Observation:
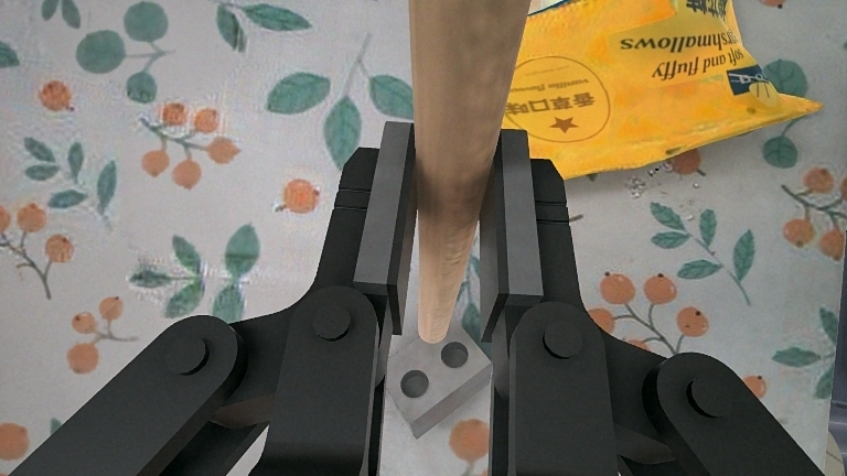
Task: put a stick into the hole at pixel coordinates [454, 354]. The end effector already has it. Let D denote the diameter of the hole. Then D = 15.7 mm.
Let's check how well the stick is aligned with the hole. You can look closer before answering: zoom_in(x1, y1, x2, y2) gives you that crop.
zoom_in(350, 250, 490, 390)
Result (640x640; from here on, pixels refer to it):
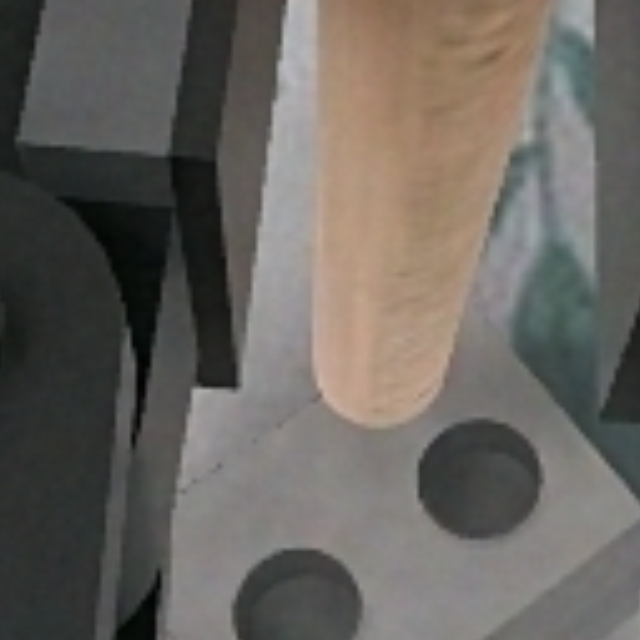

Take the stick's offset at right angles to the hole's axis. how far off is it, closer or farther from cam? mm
farther, 2.4 mm

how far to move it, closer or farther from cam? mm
closer, 2.4 mm

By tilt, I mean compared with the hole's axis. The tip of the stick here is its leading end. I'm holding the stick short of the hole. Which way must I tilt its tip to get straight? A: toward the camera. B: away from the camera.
A

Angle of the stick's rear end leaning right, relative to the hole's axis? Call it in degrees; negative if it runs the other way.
4
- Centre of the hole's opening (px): [479, 478]
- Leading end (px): [379, 361]
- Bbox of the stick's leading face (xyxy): [313, 297, 445, 428]
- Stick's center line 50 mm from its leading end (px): [392, 240]
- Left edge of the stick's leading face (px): [313, 369]
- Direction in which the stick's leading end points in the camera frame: [0.00, 0.41, 0.91]
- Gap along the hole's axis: 31.6 mm
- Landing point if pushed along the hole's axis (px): [398, 470]
